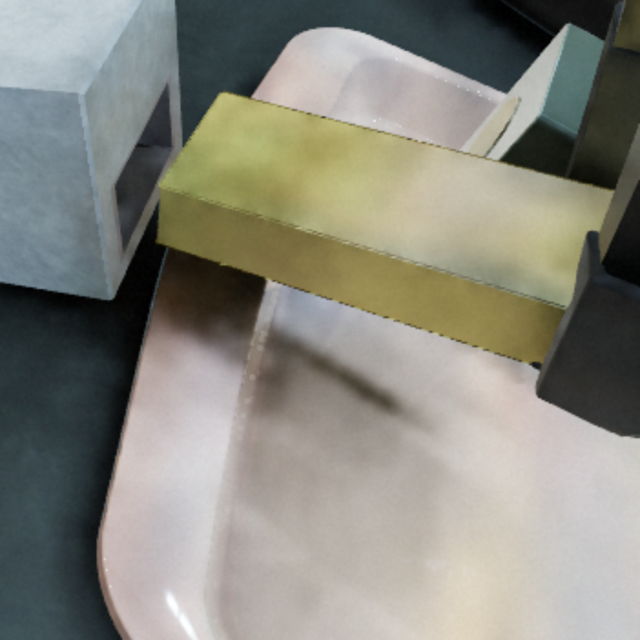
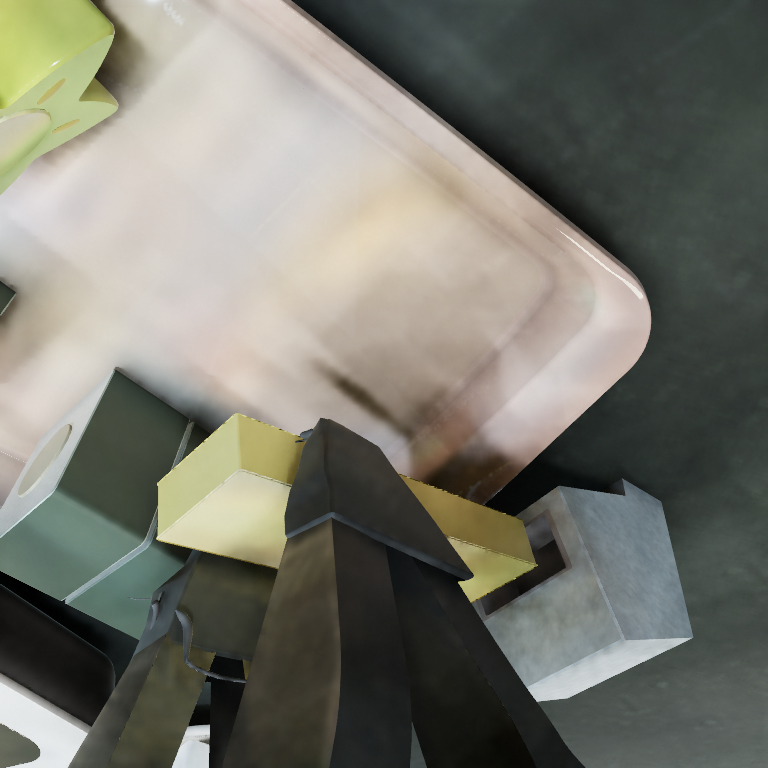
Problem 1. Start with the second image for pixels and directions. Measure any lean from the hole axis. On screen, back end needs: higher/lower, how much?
Lower, 9°
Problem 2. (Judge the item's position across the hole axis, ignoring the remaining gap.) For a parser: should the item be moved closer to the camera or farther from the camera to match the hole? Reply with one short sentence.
It should be moved closer to the camera.
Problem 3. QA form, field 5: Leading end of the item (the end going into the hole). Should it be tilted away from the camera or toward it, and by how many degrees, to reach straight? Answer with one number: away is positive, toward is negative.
-3°
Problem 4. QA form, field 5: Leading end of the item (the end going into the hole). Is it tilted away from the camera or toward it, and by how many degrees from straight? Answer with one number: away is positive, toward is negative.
3°
